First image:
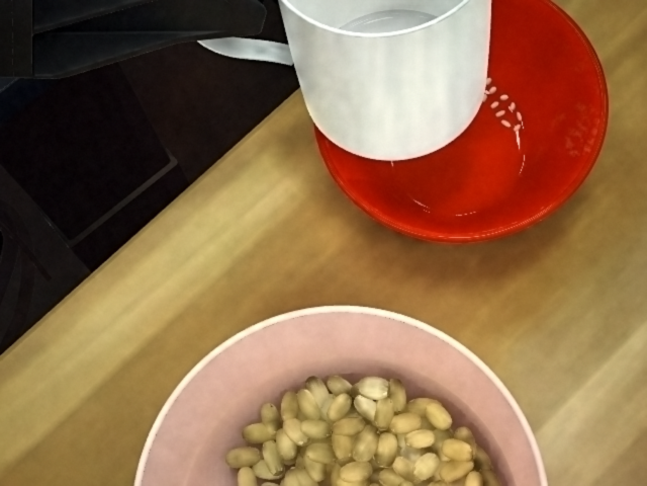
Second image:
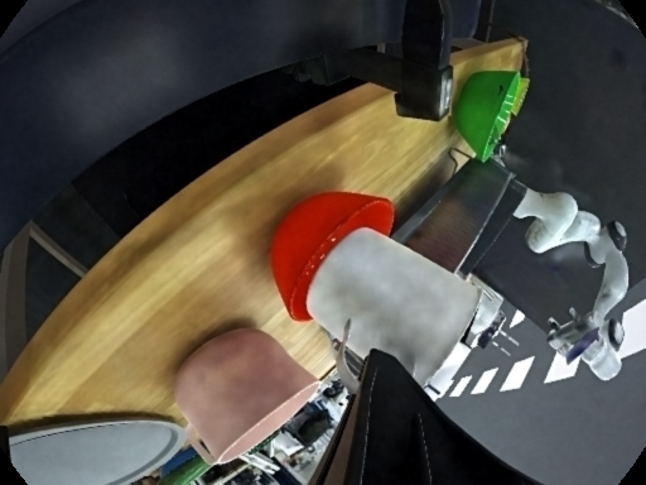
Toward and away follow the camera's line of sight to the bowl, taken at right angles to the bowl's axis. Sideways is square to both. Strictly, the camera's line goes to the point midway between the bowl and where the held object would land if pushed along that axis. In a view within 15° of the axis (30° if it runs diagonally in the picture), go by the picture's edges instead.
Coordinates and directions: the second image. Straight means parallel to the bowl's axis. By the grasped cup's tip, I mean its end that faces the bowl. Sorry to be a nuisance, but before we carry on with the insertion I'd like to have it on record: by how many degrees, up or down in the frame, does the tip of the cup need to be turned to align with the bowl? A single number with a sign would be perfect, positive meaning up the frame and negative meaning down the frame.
+5°
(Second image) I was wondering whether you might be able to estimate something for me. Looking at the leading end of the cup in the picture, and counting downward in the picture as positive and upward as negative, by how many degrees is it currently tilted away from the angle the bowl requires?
+5°
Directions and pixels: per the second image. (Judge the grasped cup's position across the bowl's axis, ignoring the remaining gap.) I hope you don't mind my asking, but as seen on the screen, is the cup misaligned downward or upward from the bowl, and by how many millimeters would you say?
Downward, 6 mm
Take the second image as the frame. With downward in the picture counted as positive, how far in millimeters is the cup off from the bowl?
+6 mm
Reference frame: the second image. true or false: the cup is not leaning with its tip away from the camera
false
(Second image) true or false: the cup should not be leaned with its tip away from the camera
true
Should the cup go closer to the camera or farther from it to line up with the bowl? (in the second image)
Farther
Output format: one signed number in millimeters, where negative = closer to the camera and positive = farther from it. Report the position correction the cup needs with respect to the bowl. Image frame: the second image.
22
